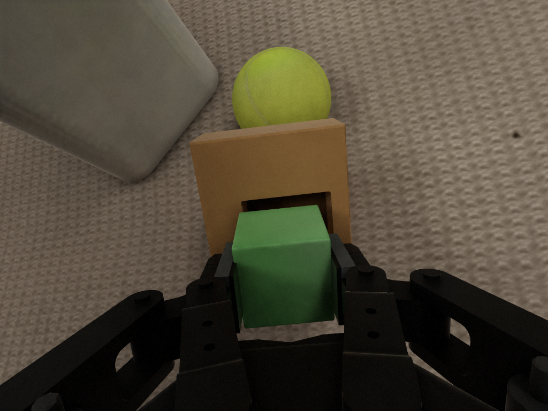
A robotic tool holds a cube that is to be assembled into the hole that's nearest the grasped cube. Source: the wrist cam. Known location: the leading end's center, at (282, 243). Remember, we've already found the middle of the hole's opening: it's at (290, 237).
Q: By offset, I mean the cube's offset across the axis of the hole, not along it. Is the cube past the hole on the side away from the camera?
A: Yes

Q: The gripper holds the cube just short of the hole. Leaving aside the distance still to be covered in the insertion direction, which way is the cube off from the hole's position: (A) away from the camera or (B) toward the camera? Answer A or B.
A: A

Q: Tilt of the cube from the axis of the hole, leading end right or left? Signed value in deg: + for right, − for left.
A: -1

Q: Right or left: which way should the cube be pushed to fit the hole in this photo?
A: It should be pushed to the right.

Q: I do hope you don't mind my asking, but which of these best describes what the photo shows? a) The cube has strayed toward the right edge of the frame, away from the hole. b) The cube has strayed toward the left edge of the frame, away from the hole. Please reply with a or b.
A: b

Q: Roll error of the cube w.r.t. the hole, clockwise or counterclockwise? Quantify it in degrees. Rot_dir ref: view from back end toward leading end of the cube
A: Clockwise, 1°

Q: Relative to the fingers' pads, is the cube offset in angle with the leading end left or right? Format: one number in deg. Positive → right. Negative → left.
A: 0

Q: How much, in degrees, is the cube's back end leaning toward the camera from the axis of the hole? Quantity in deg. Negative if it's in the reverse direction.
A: -2

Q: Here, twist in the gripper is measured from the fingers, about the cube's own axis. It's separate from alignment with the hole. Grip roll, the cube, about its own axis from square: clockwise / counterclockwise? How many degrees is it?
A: Counterclockwise, 1°
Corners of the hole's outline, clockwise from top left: (240, 201), (330, 191), (336, 271), (252, 280)
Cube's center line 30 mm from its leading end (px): (284, 278)
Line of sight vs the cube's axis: 27°
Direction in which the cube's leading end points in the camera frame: [-0.01, -0.35, 0.94]
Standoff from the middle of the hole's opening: 1.4 mm
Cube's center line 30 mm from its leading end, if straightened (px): (283, 275)
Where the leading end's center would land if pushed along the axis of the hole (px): (282, 242)
